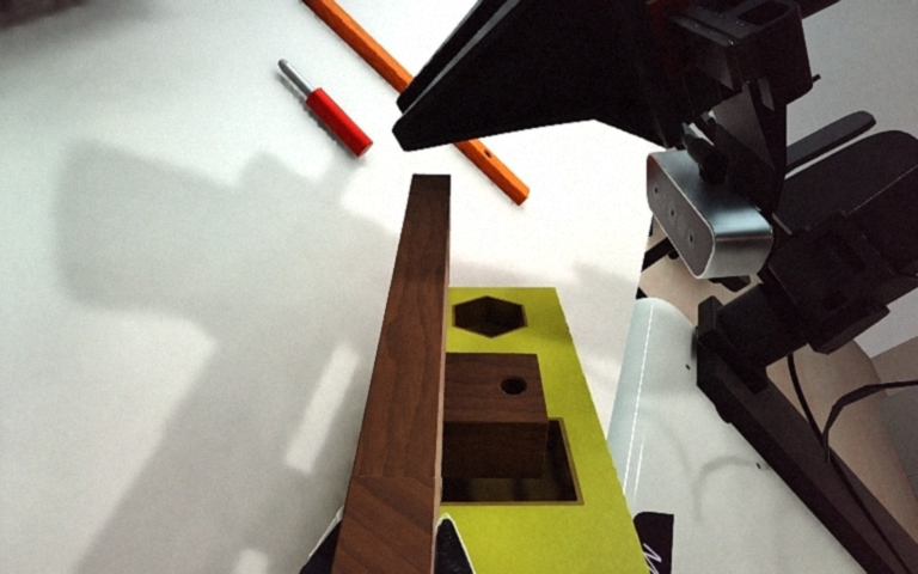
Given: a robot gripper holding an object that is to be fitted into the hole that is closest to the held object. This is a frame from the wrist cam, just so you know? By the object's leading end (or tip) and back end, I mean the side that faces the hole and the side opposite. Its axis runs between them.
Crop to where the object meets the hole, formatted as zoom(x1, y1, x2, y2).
zoom(280, 210, 620, 550)
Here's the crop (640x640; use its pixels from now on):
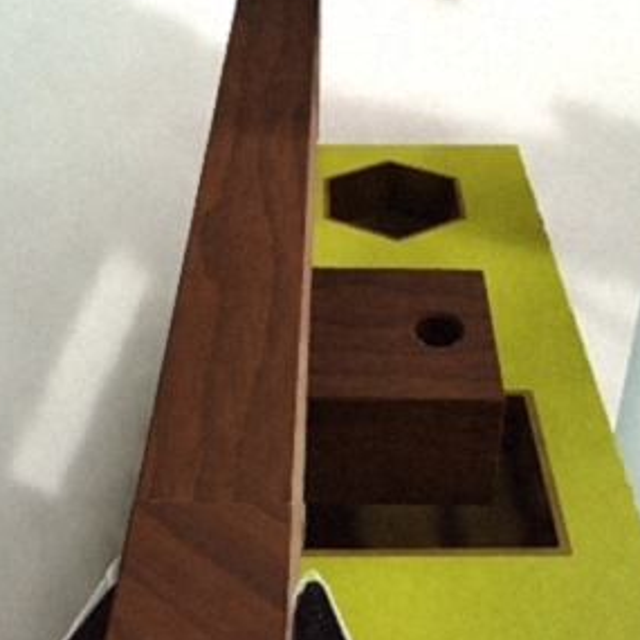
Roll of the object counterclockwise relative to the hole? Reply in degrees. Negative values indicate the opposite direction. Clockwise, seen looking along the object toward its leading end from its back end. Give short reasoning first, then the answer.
Across its leading end, its midline runs from (268, 429) to (482, 432)
Matched to the hole, that would run from (268, 430) to (482, 431)
So it's rolled about 1° clockwise
Answer: -1
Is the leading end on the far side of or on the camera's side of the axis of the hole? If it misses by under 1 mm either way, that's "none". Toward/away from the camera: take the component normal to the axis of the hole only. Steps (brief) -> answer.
Leading end at (375, 431), hole at (422, 465)
Gap along the axis ≈ 3.0 mm
Pushed straight in, it lands at (375, 446)
Its miss has a component of 16.3 px away from the camera
Scale that way ≈ 4.78 px/mm
Offset = 16.3 / 4.78 = 3.4 mm
Answer: far side
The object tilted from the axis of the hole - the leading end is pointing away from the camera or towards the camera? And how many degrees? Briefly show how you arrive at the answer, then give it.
If it were straight, the object would be seen about 48° from end-on
It's seen about 45° from end-on
Its back end leans 48 - 45 = 3° towards the camera, so its leading end points away from the camera
Answer: 3° away
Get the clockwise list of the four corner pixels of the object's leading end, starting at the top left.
(273, 365), (473, 368), (493, 507), (262, 503)
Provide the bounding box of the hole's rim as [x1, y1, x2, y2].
[302, 395, 560, 549]
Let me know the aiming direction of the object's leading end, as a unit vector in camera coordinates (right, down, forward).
[-0.02, 0.86, 0.52]
